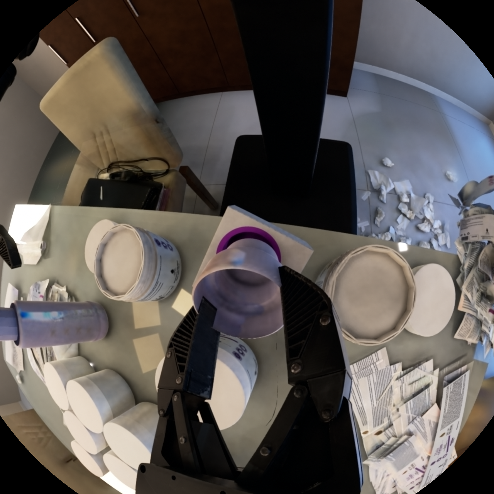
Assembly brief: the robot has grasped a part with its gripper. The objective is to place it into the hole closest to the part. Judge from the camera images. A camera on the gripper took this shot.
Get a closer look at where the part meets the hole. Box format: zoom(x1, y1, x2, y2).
zoom(180, 210, 300, 330)
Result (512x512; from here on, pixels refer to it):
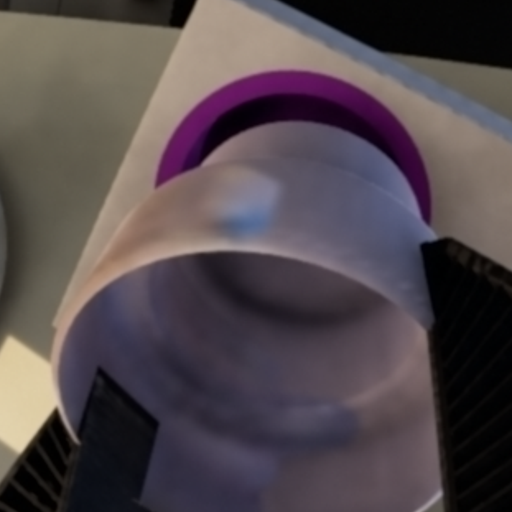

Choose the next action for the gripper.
Swing the part's back end 15.0 degrees nearer to the camera, pivoting on its leading end. Move the part 3 mm to the left. Then slide it straight in.
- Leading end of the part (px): x=303, y=222
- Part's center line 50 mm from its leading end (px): x=262, y=395
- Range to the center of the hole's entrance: 17.8 cm
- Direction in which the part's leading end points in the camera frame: [0.14, -0.46, 0.88]
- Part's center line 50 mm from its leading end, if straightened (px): x=277, y=323
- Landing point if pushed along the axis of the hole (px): x=305, y=214
